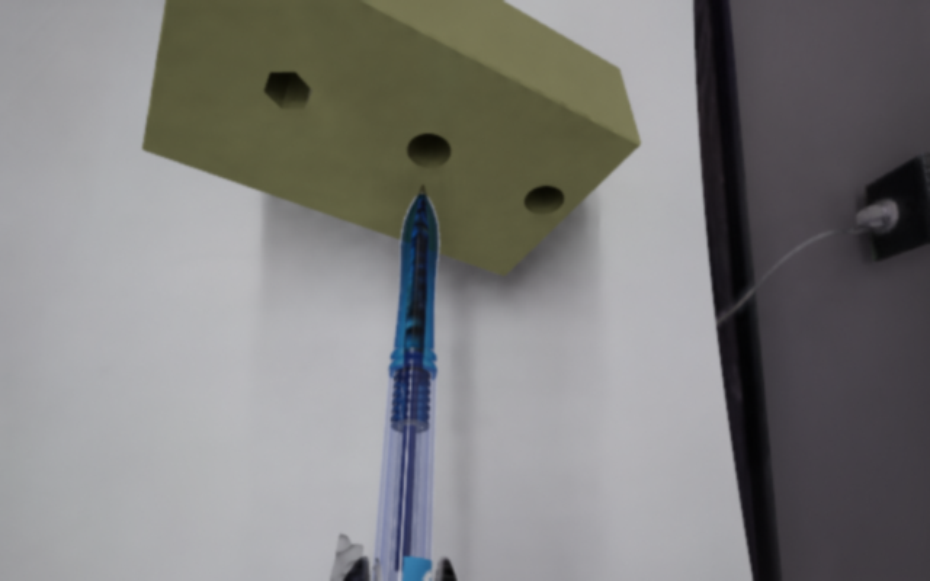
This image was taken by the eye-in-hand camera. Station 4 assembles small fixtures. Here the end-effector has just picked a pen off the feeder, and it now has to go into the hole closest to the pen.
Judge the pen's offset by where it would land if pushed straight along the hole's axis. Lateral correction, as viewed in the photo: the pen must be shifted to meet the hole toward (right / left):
Right
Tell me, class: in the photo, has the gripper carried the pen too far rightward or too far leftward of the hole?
It has carried it too far leftward.
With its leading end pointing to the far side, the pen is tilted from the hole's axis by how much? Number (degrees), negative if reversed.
-1
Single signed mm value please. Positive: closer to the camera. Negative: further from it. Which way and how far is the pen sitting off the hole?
3.5
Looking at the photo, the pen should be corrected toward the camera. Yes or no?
No
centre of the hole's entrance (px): [429, 151]
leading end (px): [423, 184]
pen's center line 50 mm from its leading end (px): [414, 349]
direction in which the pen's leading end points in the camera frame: [0.00, -0.82, 0.57]
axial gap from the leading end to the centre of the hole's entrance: 0.0176 m
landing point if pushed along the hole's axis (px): [424, 141]
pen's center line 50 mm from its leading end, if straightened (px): [416, 347]
